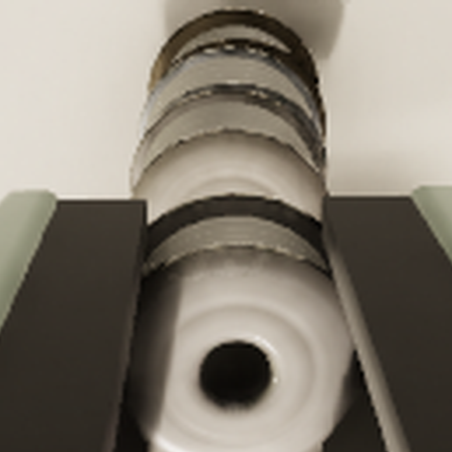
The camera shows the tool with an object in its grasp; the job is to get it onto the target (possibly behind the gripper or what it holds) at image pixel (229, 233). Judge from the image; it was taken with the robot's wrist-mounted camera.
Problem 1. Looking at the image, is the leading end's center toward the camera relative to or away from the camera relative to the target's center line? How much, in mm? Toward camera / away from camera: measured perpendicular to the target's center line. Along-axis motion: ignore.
toward, 4 mm
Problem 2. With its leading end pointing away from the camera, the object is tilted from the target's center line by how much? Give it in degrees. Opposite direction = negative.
+4
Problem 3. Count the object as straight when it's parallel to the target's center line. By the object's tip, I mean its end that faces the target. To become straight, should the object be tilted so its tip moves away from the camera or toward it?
It should be tilted so its tip moves toward the camera.
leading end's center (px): (233,307)
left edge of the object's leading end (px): (110,313)
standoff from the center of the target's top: 22 mm
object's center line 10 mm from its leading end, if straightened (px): (236,372)
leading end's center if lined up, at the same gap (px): (234,347)
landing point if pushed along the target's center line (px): (228,196)
